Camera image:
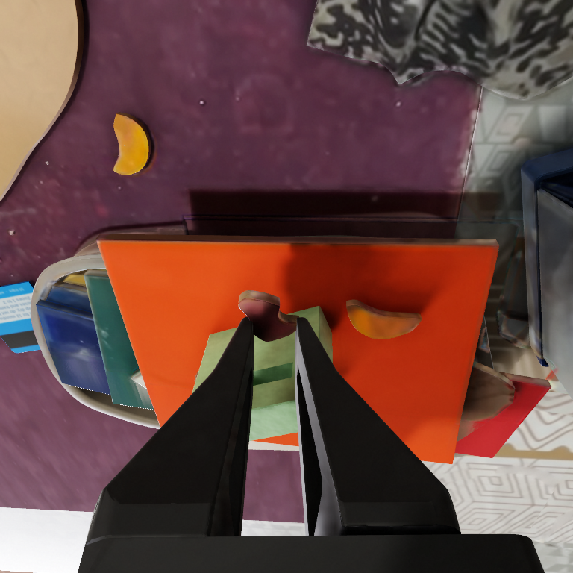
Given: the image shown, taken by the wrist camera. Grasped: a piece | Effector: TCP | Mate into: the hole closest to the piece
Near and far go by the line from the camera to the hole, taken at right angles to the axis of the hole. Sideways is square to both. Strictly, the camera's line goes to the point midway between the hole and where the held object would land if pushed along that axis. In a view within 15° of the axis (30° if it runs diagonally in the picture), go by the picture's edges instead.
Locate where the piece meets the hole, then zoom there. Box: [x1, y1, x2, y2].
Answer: [210, 210, 430, 430]
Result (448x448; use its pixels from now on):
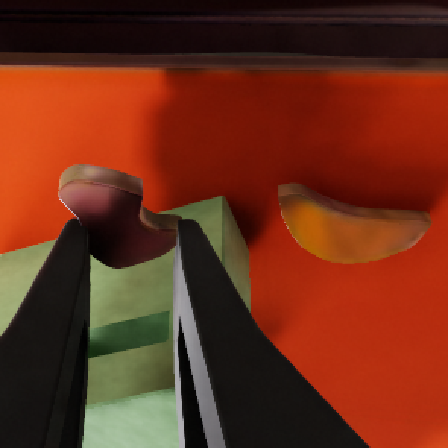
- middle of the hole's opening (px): (120, 336)
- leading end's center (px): (149, 252)
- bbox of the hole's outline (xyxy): [71, 310, 170, 362]
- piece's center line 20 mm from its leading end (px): (81, 177)
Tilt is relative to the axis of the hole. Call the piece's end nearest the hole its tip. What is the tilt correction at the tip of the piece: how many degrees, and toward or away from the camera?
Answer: 6.3° toward the camera
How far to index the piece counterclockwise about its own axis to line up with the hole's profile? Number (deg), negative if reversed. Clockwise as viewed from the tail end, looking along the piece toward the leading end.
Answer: -0.8
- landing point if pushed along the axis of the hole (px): (195, 338)
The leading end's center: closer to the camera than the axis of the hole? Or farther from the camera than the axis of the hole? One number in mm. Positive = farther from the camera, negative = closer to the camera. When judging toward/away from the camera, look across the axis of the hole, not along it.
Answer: -10.2
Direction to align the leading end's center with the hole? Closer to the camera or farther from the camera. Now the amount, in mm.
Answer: farther, 10.2 mm
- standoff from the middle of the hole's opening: 20.8 mm
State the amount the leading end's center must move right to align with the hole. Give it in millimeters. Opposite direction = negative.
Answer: -11.1
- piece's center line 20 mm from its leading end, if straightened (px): (99, 156)
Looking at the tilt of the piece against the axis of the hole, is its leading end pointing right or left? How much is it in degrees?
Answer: right, 10.9°
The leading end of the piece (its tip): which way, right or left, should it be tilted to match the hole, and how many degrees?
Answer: Left, 10.9°
